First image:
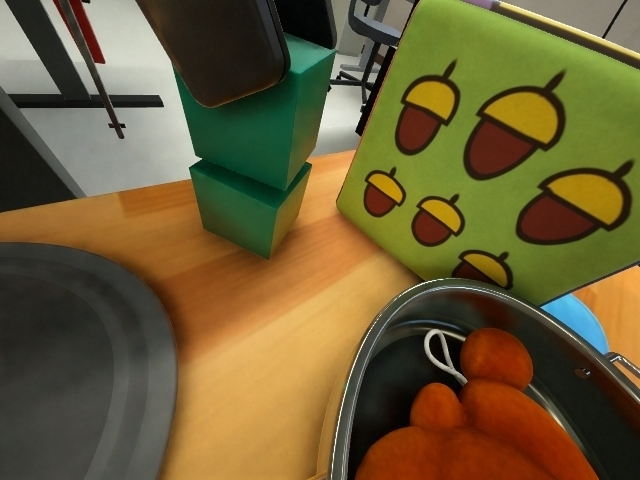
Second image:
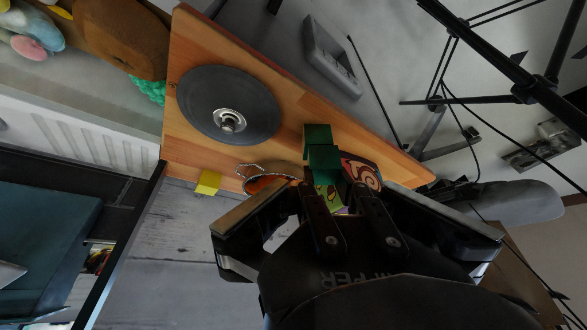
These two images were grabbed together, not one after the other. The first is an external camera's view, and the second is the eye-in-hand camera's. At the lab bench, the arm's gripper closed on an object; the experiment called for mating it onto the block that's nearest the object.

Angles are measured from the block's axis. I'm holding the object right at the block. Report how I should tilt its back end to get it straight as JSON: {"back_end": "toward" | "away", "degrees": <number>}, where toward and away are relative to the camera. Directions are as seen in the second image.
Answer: {"back_end": "away", "degrees": 3}

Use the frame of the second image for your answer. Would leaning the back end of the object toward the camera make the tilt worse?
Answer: Yes

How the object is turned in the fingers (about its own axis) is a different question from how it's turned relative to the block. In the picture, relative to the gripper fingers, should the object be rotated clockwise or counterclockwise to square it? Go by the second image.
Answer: It should be rotated clockwise.

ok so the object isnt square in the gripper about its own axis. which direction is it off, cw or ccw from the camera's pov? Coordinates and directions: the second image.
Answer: ccw

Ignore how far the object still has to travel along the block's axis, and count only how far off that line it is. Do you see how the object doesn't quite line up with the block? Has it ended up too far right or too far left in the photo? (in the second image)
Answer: It's ended up too far right.

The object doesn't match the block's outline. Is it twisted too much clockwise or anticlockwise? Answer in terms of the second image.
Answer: anticlockwise

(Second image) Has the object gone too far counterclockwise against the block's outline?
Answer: Yes

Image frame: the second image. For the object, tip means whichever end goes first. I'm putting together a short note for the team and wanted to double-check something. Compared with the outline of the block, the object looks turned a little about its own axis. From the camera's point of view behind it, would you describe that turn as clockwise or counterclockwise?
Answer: Counterclockwise
